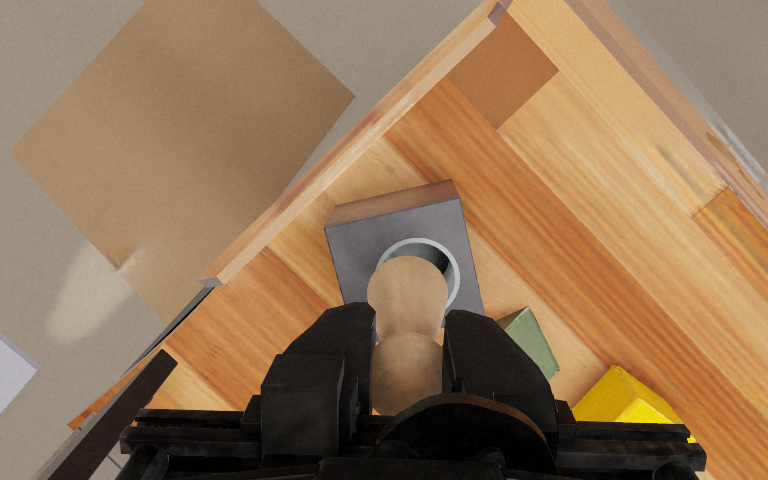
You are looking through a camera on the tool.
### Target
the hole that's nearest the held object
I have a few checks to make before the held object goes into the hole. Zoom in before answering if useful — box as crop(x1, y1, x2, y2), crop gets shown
crop(290, 200, 530, 440)
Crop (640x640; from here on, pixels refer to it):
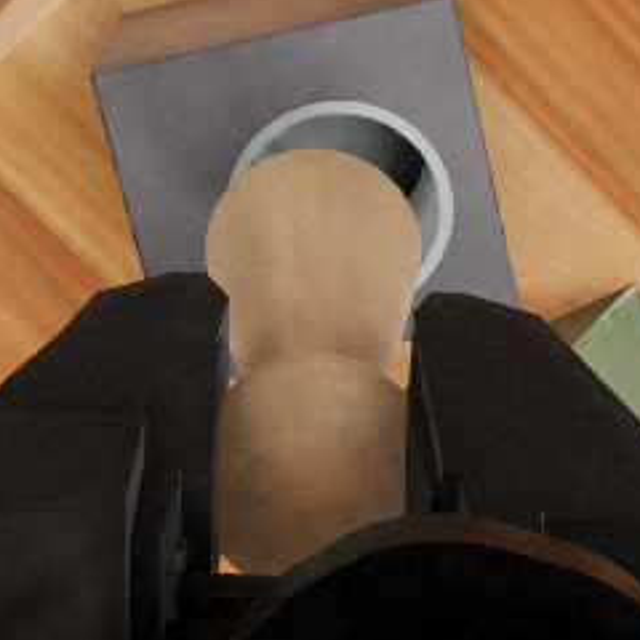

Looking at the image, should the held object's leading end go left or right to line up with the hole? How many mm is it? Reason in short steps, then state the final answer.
Leading end at (313, 250), hole at (339, 211)
Gap along the axis ≈ 21.7 mm
Pushed straight in, it lands at (312, 193)
Its miss has a component of 26.2 px left
Scale that way ≈ 8.2 px/mm
Offset = 26.2 / 8.2 = 3.2 mm
=> right, 3.2 mm

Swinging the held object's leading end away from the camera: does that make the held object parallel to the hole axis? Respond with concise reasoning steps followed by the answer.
Leading end at (313, 250)
50 mm back along its center line: (315, 469)
If it were straight, that would be at (316, 441)
The difference has a component of 27.7 px away from the camera
At about 11.06 px/mm, that's 27.7 / 11.06 = 2.5 mm
Its back end leans asin(2.5 / 50) = 3° that way, so its leading end points towards the camera
=> yes

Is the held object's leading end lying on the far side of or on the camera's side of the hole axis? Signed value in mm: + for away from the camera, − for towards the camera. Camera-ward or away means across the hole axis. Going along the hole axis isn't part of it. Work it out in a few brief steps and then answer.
Leading end at (313, 250), hole at (339, 211)
Gap along the axis ≈ 21.7 mm
Pushed straight in, it lands at (312, 193)
Its miss has a component of 19.0 px towards the camera
Scale that way ≈ 7.84 px/mm
Offset = 19.0 / 7.84 = 2.4 mm
=> -2.4

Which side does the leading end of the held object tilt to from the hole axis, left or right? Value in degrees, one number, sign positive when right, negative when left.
0

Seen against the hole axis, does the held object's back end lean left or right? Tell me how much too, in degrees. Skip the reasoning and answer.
0°
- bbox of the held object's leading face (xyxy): [206, 148, 420, 348]
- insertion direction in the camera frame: [0.03, -0.24, 0.97]
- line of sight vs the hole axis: 17°
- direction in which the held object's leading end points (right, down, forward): [0.03, -0.29, 0.96]
